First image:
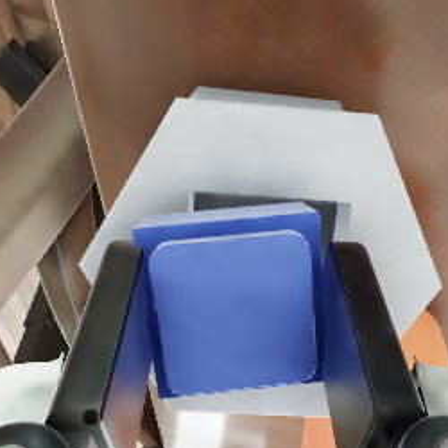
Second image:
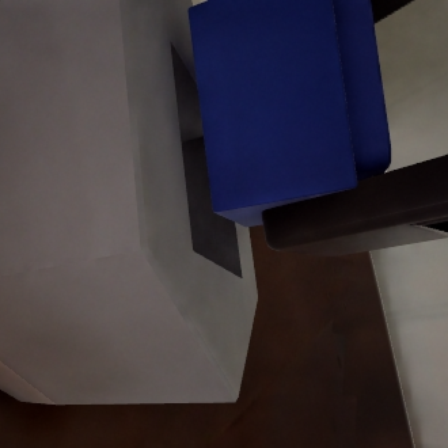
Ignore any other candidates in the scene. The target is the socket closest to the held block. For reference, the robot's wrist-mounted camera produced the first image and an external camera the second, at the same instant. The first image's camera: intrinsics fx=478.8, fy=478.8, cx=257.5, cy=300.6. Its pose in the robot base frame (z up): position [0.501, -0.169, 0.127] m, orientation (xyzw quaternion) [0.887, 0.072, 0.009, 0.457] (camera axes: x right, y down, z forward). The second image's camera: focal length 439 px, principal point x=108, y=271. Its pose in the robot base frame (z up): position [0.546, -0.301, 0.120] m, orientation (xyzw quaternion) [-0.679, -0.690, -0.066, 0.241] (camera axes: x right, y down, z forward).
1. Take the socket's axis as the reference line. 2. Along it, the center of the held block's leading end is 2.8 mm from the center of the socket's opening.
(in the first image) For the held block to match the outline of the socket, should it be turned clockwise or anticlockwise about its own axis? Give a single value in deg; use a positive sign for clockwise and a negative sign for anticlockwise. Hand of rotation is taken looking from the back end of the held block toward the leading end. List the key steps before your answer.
Across its leading end, its midline runs from x=159, y=290 to x=306, y=275
Matched to the socket, that would run from x=158, y=279 to x=306, y=286
So it's rolled about 9° anticlockwise
So: 9
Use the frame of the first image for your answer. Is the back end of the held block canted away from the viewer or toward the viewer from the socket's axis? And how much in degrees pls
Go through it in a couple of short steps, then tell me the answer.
If it were straight, the held block would be seen about 16° from end-on
It's seen about 14° from end-on
Its back end leans 16 - 14 = 2° toward the viewer, so its leading end points away from the viewer
So: toward, 2 degrees
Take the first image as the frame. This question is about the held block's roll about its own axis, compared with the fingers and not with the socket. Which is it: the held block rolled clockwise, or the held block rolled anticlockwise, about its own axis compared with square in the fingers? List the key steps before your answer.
Across its leading end, its midline runs from x=159, y=290 to x=306, y=275
Square in the fingers, that would run from x=158, y=281 to x=306, y=284
So it's rolled about 7° anticlockwise
So: anticlockwise
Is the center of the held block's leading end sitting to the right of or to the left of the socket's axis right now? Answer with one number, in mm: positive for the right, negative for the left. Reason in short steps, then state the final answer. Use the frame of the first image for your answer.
Leading end at x=233, y=283, socket at x=264, y=276
Gap along the axis ≈ 2.8 mm
Pushed straight in, it lands at x=233, y=279
Its miss has a component of 31.3 px to the left
Scale that way ≈ 4.56 px/mm
Offset = 31.3 / 4.56 = 6.9 mm
So: -6.9
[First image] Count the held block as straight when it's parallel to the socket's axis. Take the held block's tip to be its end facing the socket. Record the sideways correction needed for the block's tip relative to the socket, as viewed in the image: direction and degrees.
Right, 2°
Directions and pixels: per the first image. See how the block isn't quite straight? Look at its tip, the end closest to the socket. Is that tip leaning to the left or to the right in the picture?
Left
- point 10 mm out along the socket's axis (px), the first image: x=267, y=289
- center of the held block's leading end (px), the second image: x=220, y=136
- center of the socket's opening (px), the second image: x=211, y=176
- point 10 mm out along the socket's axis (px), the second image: x=267, y=162
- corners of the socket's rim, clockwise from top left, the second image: x=169, y=39, x=223, y=130, x=242, y=279, x=192, y=250
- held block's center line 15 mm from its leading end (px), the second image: x=310, y=113
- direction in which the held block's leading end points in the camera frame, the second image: [-0.90, 0.12, 0.43]
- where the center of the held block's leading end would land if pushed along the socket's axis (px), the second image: x=205, y=140
